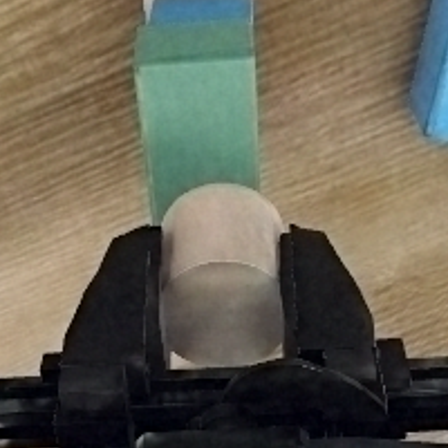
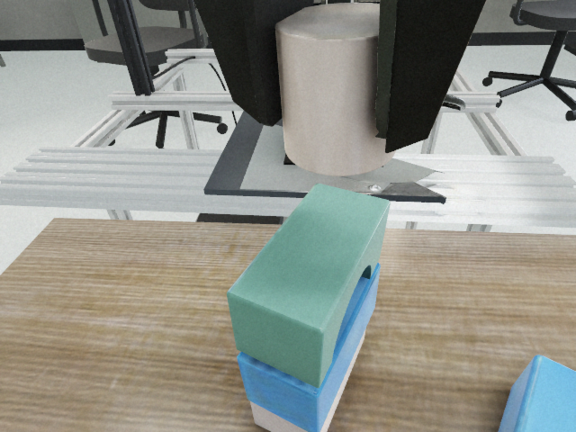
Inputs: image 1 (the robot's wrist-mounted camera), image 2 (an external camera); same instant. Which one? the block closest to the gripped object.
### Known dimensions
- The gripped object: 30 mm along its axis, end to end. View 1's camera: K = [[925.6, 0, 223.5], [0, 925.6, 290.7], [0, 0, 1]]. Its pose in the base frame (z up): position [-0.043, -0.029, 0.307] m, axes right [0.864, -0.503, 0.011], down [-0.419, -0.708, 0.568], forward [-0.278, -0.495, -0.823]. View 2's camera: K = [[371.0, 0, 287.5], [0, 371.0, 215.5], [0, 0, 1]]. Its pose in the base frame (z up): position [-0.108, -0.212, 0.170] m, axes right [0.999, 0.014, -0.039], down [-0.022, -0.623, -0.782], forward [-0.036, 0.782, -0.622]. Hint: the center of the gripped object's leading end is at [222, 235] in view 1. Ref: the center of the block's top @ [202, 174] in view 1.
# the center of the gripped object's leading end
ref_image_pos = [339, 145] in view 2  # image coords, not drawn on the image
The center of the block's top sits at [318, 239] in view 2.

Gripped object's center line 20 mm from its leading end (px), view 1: [223, 288]
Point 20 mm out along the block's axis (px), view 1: [202, 212]
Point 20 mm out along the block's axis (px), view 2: [319, 187]
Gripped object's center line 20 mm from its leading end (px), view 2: [341, 67]
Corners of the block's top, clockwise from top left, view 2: [315, 180], [391, 199], [323, 332], [224, 291]
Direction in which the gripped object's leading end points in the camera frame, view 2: [0.06, 0.75, 0.65]
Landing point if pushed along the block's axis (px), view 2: [334, 241]
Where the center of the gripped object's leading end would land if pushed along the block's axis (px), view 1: [221, 168]
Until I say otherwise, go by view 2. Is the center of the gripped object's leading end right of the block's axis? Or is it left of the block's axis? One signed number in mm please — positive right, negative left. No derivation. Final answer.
5.0
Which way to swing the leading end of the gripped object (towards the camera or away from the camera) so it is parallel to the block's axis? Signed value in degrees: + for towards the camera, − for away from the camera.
2
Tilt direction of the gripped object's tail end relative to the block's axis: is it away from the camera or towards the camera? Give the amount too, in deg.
2 deg towards
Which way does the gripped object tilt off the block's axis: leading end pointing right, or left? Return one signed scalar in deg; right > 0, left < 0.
1
